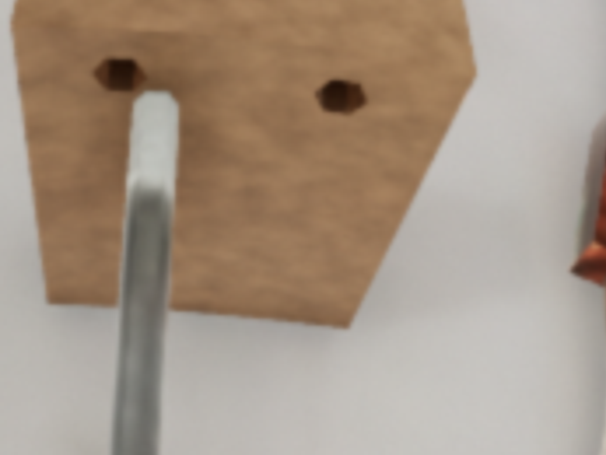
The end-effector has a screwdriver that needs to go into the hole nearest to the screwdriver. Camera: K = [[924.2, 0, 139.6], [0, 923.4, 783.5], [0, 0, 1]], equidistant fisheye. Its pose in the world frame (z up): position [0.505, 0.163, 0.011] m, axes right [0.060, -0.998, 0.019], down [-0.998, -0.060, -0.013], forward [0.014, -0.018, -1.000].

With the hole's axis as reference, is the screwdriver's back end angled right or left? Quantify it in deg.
Right, 0.2 degrees
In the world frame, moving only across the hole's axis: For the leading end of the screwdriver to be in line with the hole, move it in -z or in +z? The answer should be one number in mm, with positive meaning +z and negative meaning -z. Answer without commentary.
+4
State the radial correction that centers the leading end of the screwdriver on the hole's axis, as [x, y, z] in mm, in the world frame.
[0.0, 5.4, 3.9]
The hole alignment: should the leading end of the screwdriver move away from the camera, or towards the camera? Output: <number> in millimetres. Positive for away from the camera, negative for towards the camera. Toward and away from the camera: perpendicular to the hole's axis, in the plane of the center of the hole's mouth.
-4
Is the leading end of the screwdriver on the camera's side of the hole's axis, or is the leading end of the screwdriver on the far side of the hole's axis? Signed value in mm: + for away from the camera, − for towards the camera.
+4
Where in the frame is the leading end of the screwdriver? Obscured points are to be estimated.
(156, 103)
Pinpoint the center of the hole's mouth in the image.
(119, 75)
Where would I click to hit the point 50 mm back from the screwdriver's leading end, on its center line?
(136, 396)
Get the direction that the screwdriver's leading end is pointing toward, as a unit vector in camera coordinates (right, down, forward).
[0.06, -1.00, 0.03]
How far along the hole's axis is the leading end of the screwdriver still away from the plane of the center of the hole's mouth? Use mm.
2 mm
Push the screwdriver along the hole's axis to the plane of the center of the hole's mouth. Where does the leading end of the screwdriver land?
(157, 94)
